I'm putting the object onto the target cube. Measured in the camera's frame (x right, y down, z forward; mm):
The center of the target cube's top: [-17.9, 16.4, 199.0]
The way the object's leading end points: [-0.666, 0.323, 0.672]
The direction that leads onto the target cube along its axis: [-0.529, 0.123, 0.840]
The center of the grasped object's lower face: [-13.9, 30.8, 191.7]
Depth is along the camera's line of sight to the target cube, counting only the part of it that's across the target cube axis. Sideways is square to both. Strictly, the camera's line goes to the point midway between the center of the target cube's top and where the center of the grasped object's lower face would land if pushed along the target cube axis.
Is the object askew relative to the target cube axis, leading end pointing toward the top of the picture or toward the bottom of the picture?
down
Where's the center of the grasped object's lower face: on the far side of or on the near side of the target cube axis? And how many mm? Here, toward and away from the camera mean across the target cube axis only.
0 mm
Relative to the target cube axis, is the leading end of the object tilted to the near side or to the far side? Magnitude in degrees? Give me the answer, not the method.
11.8° to the near side
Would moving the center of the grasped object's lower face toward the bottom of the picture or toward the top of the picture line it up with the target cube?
up
